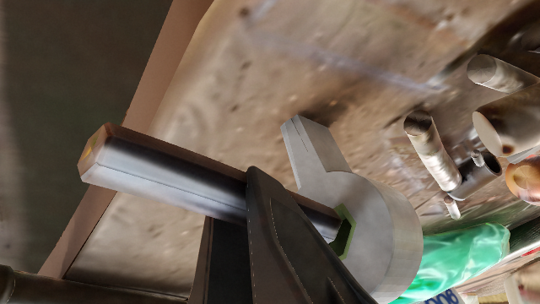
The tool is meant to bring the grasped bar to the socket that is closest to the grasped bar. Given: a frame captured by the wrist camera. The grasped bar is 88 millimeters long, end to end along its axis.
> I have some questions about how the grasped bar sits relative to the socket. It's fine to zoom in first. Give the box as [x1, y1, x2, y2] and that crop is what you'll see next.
[220, 130, 390, 300]
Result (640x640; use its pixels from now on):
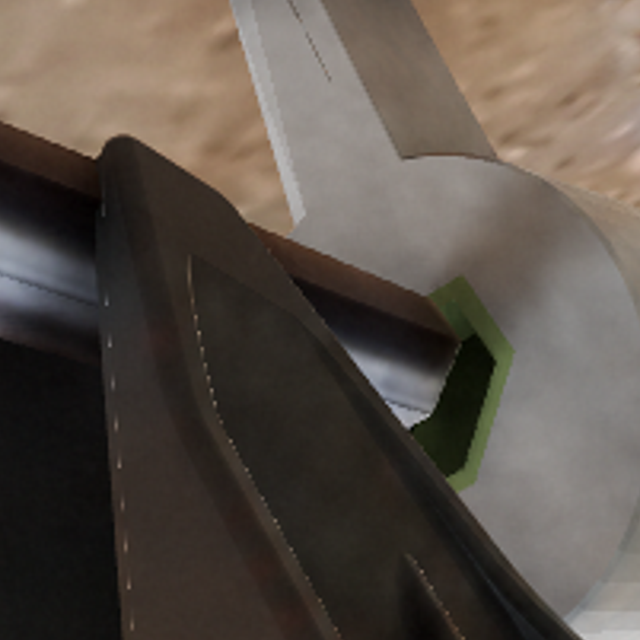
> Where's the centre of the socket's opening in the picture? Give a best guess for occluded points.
(419, 405)
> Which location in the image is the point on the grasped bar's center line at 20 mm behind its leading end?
(267, 328)
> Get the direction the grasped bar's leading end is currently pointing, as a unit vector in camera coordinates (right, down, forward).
[0.68, 0.31, 0.67]
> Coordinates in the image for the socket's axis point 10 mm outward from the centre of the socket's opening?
(355, 396)
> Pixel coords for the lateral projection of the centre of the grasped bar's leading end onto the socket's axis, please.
(405, 403)
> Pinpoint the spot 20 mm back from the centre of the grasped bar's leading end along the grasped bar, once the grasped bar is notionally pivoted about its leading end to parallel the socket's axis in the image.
(273, 354)
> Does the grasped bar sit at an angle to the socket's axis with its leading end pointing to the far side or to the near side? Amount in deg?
3° to the near side
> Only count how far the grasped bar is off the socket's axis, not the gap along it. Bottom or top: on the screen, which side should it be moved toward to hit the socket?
bottom
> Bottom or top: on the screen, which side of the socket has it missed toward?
top
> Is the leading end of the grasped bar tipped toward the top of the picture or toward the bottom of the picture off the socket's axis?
Down
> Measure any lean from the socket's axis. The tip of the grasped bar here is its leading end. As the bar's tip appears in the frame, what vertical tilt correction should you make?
Tip tilted up
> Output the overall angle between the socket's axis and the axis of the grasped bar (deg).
7
